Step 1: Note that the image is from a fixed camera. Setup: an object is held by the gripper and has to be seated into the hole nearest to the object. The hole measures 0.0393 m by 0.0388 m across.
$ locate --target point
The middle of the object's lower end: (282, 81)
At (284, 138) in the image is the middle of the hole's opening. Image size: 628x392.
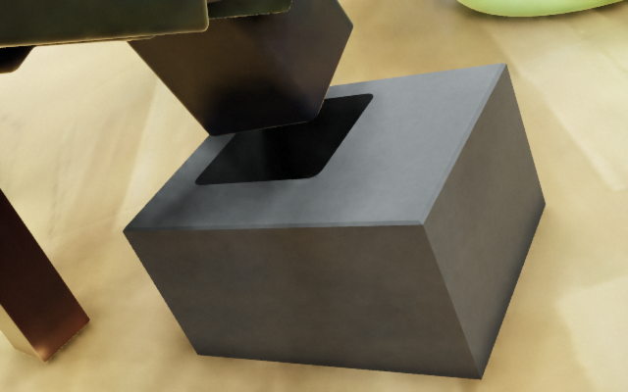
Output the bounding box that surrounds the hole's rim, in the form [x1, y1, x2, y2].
[190, 92, 376, 185]
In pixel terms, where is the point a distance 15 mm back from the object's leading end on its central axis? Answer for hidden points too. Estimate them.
(251, 39)
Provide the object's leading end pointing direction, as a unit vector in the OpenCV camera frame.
[0.50, 0.61, 0.62]
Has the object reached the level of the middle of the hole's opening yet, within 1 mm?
No
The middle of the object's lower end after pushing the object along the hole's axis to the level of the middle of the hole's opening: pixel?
(299, 120)
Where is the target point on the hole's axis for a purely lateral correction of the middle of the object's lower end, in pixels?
(266, 98)
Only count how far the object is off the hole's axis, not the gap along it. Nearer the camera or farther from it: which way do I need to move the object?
Nearer the camera.
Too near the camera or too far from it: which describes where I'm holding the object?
Too far from it.
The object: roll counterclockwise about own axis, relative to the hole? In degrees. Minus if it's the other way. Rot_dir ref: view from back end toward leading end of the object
0.0
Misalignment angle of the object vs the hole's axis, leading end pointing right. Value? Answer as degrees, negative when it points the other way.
11.4
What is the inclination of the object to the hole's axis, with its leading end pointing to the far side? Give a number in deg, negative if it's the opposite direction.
9.8
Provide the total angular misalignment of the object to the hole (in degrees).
15.0
